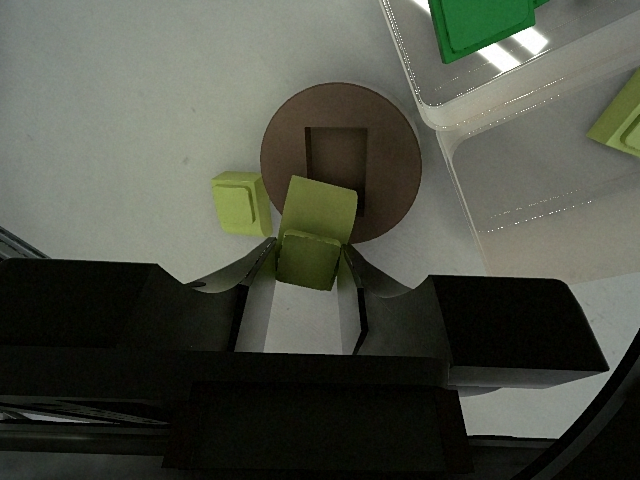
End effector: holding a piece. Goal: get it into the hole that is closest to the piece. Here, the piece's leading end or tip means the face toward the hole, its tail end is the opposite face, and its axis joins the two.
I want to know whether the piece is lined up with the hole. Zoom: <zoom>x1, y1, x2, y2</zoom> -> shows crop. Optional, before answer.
<zoom>210, 60, 480, 330</zoom>
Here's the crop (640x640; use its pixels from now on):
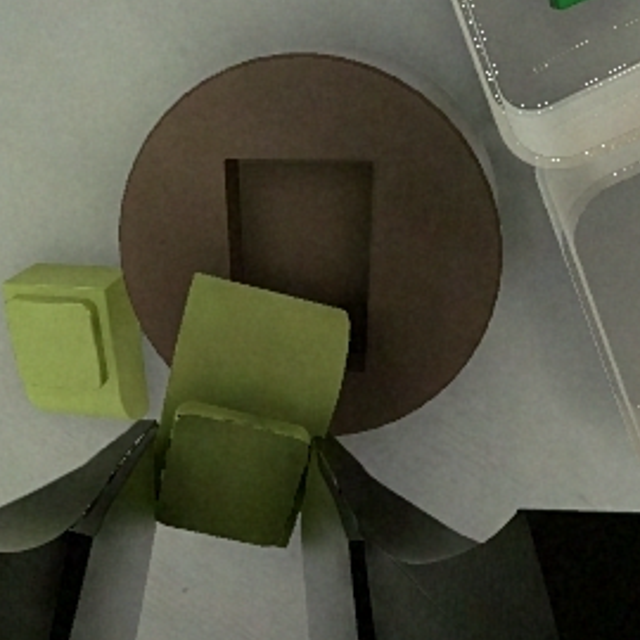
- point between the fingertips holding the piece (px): (233, 413)
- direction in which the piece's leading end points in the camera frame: [0.01, -0.46, 0.89]
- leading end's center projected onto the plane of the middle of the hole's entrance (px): (271, 349)
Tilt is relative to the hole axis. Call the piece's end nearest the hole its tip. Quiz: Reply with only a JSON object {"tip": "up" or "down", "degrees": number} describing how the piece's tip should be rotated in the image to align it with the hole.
{"tip": "up", "degrees": 3}
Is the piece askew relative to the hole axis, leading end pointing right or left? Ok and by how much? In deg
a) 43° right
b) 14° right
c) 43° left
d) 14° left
d
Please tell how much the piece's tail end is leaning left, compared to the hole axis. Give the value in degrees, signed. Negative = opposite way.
-14
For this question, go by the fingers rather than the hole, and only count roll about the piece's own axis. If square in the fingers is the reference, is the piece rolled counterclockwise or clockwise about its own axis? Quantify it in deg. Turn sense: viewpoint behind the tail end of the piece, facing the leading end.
12° clockwise
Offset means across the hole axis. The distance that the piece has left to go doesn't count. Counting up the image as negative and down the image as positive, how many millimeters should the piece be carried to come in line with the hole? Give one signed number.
-20 mm
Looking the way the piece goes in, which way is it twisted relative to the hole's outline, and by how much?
Clockwise, 16°
